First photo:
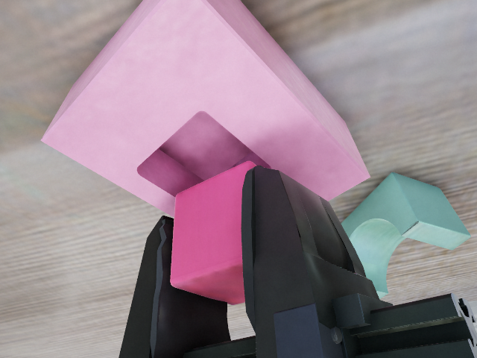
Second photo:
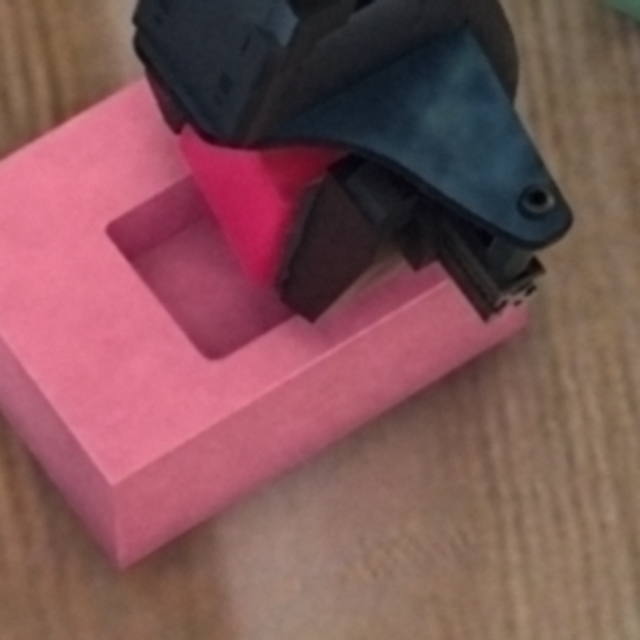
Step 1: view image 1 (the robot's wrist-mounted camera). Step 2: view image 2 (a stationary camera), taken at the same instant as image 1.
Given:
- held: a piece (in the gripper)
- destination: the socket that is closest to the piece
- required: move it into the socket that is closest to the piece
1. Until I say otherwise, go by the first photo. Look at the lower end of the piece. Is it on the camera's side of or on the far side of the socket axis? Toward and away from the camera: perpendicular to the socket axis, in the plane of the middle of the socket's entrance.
Far side
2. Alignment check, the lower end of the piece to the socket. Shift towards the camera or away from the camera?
Towards
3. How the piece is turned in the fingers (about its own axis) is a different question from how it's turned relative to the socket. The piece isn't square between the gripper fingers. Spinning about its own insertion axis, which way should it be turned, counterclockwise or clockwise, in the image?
counterclockwise
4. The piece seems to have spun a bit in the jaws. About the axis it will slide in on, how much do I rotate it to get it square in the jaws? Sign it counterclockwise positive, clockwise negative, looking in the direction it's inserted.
10°
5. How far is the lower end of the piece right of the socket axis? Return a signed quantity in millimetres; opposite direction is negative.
10
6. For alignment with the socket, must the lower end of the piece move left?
Yes
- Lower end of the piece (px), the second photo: [293, 188]
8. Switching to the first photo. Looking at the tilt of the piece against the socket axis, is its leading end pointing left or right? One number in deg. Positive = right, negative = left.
-1
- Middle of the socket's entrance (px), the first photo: [205, 171]
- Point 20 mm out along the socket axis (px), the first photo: [203, 220]
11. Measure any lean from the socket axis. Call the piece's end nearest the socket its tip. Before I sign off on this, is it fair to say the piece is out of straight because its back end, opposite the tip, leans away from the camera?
Yes
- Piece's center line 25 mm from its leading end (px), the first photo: [242, 272]
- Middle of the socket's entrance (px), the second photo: [237, 247]
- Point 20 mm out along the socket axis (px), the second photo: [234, 189]
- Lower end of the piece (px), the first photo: [237, 197]
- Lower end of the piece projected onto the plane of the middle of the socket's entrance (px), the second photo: [294, 200]
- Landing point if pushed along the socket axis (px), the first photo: [237, 187]
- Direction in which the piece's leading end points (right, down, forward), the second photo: [-0.14, 0.41, 0.90]
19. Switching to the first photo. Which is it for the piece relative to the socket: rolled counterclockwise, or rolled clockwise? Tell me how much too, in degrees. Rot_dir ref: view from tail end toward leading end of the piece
Clockwise, 7°
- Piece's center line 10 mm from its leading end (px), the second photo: [305, 160]
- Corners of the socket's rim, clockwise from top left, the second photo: [101, 227], [266, 129], [374, 268], [207, 368]
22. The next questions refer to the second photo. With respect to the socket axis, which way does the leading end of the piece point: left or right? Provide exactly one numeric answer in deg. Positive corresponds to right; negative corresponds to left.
-12
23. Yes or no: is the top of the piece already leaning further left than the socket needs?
no
